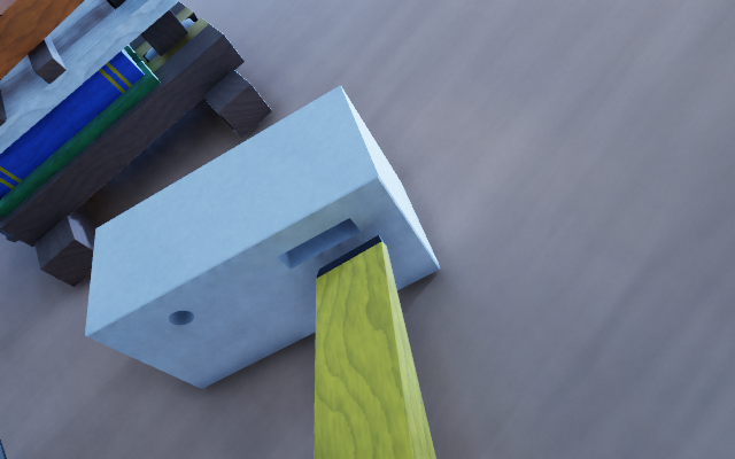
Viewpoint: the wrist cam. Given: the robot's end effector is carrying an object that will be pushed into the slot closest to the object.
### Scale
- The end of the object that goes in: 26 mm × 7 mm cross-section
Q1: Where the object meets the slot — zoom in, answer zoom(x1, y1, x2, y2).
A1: zoom(200, 139, 520, 459)
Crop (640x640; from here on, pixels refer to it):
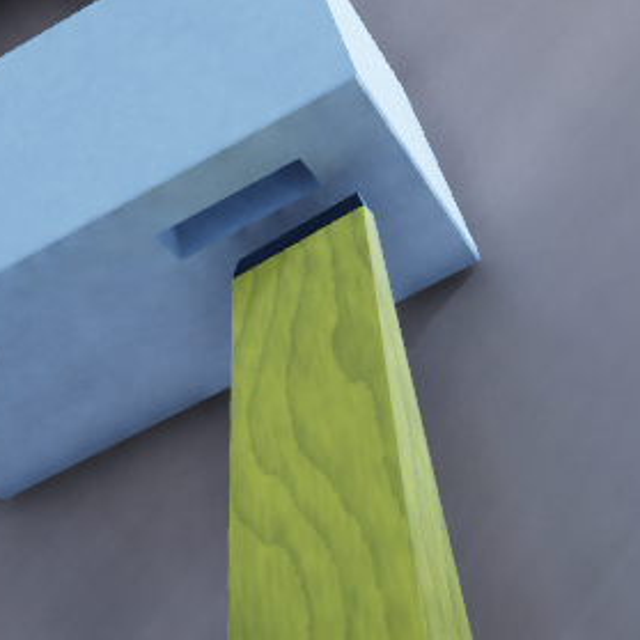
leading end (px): x=299, y=227
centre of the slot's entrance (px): x=238, y=210
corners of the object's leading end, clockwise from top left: x=236, y=258, x=357, y=189, x=363, y=195, x=243, y=264
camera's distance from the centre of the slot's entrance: 17.3 cm
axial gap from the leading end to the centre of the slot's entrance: 5.0 mm
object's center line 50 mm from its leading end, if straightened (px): x=388, y=507
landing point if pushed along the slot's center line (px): x=292, y=205
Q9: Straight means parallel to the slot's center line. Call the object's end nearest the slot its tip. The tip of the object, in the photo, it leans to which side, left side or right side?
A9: right
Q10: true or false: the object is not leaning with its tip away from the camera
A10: false
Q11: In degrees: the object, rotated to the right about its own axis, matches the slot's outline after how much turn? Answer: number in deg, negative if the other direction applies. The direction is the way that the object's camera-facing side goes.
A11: 7
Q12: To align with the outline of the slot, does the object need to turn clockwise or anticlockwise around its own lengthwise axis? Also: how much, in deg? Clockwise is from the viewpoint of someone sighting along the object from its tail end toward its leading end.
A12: clockwise, 7 degrees
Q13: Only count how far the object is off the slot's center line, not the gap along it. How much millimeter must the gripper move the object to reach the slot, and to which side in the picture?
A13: 8.8 mm to the left
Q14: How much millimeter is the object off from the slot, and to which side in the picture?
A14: 8.8 mm to the right
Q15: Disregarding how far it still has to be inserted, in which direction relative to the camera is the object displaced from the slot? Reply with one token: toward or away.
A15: away
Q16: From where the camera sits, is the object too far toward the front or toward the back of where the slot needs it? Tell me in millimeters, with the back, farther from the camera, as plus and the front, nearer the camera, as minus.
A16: +2.6 mm
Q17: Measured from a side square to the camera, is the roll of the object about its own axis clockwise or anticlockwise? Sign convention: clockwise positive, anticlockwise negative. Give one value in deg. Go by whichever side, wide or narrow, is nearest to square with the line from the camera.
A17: -30
